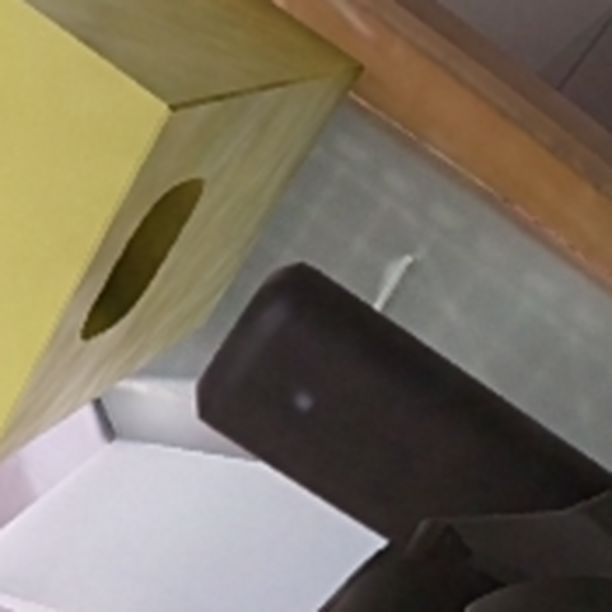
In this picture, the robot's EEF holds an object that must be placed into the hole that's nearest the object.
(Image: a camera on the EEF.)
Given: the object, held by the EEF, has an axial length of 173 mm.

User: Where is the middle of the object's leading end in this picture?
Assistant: (232, 329)
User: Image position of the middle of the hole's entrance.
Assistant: (142, 260)
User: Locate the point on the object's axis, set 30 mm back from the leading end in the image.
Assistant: (430, 460)
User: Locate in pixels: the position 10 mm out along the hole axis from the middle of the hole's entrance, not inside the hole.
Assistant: (199, 305)
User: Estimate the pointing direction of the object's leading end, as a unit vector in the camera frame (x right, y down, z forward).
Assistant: [-0.83, -0.56, 0.00]
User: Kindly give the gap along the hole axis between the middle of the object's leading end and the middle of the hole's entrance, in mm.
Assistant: 16.3 mm
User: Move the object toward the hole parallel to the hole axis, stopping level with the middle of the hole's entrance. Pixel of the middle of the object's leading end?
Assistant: (134, 251)
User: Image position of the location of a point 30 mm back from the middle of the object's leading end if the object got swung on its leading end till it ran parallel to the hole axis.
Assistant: (424, 477)
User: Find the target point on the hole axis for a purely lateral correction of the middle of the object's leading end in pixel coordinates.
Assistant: (236, 334)
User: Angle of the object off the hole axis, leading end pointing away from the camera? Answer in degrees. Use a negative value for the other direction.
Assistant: -8
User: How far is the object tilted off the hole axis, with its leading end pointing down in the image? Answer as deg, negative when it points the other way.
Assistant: 4
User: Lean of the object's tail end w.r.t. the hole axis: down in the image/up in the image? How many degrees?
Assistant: Up, 4°
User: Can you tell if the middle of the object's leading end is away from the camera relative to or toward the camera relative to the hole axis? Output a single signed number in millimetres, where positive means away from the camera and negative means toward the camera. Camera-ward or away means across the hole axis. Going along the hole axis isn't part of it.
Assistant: -5.3
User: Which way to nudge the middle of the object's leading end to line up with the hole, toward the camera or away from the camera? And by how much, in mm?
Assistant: Away, 5.3 mm
